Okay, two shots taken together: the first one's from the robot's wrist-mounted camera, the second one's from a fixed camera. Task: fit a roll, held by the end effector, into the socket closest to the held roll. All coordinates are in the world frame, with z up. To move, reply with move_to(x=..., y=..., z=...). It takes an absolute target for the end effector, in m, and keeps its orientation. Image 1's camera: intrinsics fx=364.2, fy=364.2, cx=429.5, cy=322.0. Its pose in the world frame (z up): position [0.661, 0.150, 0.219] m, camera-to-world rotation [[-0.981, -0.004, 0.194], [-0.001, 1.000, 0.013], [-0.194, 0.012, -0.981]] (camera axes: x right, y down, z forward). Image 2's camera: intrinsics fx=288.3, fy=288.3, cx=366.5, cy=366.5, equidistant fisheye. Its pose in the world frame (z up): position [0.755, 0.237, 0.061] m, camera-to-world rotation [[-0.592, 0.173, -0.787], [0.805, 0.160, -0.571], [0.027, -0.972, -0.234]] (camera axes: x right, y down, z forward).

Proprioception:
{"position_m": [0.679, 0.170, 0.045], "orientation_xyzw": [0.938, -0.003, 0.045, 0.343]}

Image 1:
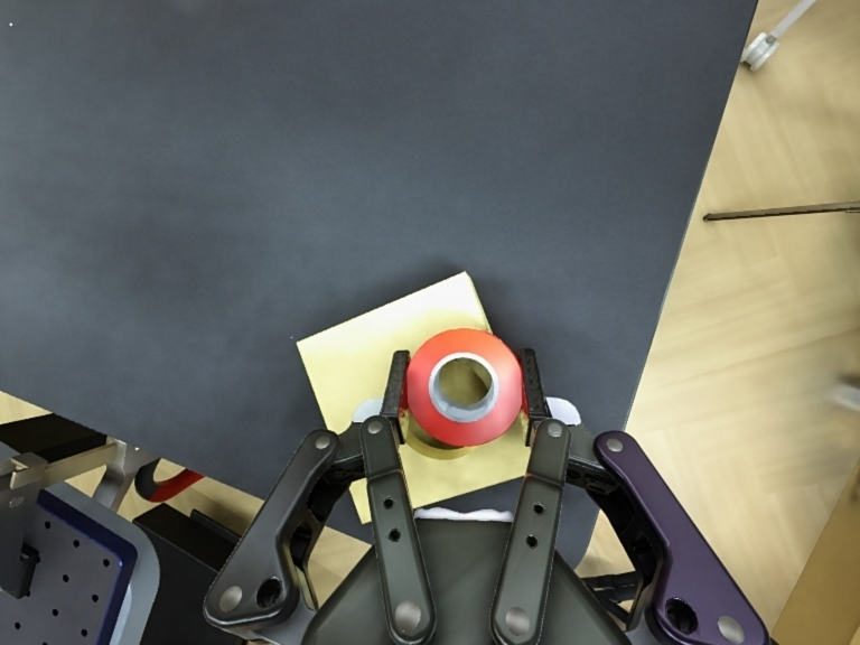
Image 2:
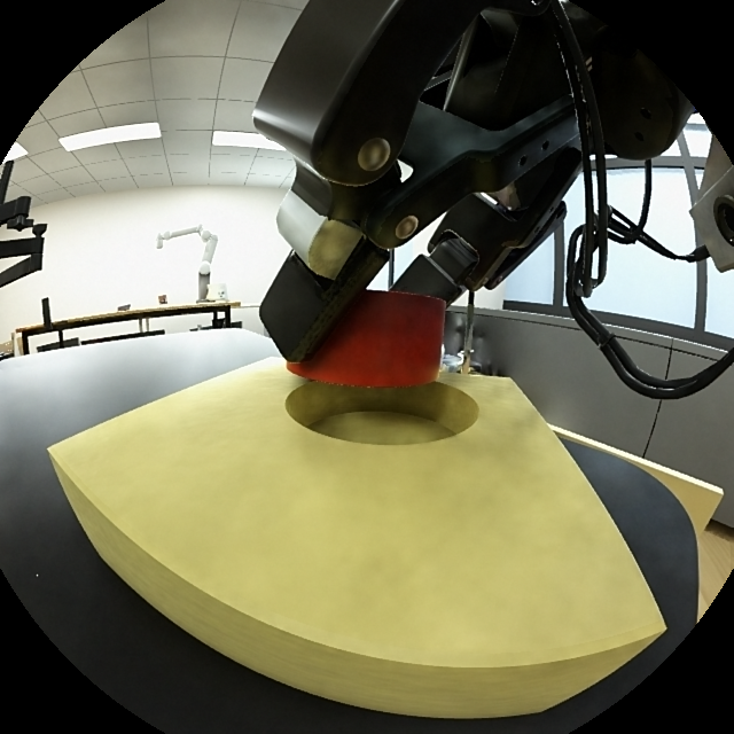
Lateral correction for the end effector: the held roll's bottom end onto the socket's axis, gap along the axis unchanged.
move_to(x=0.692, y=0.187, z=0.045)
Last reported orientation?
[0.938, -0.003, 0.045, 0.343]
